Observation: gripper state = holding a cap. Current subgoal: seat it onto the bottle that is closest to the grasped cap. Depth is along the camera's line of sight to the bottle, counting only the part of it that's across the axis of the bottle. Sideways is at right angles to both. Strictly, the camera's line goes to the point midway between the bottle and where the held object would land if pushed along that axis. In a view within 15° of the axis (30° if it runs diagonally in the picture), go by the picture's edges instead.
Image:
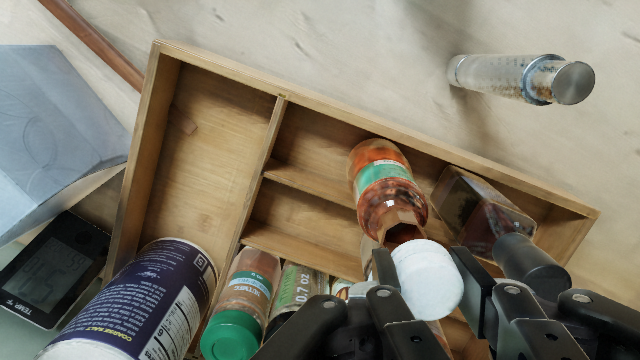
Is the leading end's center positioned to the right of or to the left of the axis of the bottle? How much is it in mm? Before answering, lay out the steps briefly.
Leading end at (418, 268), bottle at (403, 240)
Gap along the axis ≈ 27.2 mm
Pushed straight on, it lands at (407, 239)
Its miss has a component of 3.8 px to the right
Scale that way ≈ 1.95 px/mm
Offset = 3.8 / 1.95 = 1.9 mm
Answer: right, 1.9 mm
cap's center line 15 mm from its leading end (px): (426, 287)
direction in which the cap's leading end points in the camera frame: [0.03, -0.30, 0.95]
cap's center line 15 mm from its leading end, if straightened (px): (426, 287)
